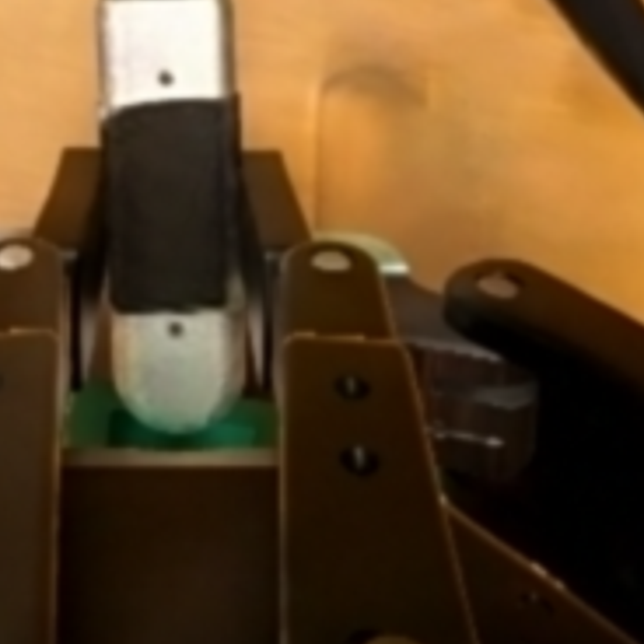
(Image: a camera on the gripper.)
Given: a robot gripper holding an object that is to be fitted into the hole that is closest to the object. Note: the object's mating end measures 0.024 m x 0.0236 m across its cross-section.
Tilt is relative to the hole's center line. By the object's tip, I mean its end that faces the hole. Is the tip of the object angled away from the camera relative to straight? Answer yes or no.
no
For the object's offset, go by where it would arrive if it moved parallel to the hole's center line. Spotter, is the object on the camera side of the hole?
No
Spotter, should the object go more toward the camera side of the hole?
Yes
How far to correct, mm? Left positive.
-4 mm
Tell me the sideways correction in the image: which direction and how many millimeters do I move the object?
Right, 4 mm
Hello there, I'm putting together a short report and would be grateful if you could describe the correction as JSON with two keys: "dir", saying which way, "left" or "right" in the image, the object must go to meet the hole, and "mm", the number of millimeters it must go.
{"dir": "right", "mm": 4}
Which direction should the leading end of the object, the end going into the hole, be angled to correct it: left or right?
left
